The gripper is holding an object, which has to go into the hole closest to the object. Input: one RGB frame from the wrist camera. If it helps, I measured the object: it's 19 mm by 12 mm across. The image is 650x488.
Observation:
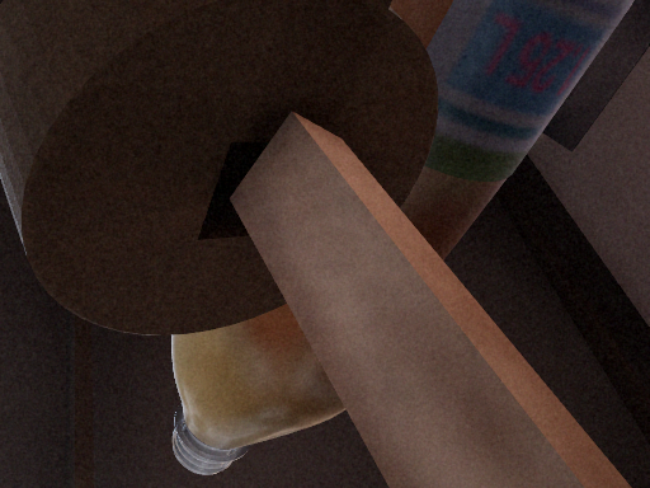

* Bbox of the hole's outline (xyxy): [197, 141, 309, 240]
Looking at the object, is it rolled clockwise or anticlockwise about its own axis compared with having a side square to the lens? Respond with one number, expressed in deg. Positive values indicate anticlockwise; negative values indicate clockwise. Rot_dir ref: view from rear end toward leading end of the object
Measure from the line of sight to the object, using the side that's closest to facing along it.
+23.9
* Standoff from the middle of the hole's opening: 3.0 mm
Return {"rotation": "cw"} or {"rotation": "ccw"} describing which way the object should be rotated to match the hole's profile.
{"rotation": "ccw"}
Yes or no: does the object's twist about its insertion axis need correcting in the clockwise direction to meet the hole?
No
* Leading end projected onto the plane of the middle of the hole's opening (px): [278, 157]
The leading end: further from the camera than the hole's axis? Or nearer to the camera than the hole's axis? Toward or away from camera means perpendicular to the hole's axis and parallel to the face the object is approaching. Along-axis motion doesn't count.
Nearer
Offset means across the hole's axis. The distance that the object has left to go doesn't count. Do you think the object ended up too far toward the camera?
Yes
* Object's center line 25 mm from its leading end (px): [343, 252]
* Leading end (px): [285, 168]
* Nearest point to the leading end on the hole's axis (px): [258, 202]
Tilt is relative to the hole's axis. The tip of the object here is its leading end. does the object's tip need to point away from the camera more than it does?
no
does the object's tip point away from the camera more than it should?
yes
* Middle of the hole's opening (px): [252, 191]
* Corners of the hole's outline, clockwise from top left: [231, 141], [309, 141], [270, 234], [197, 240]
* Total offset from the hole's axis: 8.2 mm
